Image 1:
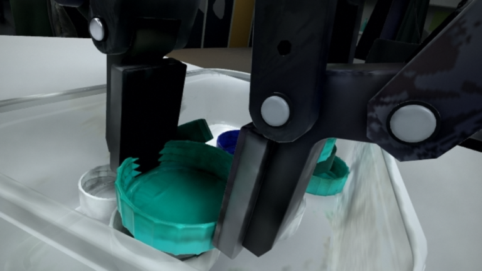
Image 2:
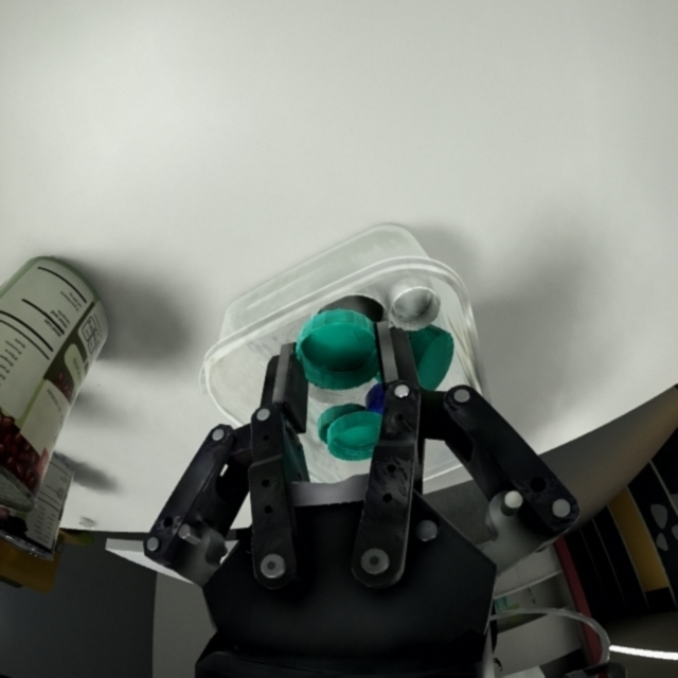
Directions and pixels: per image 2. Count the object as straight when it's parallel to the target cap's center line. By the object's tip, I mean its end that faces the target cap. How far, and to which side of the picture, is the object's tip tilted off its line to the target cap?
6° to the right
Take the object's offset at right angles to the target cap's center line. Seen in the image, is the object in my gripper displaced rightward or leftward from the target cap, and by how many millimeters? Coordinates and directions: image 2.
Leftward, 7.2 mm
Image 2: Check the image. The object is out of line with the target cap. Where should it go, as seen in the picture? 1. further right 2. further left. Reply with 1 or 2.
1
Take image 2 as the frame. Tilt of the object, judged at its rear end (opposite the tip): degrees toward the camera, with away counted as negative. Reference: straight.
2°
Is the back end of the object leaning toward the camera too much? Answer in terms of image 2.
Yes
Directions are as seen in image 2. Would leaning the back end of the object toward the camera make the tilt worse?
Yes
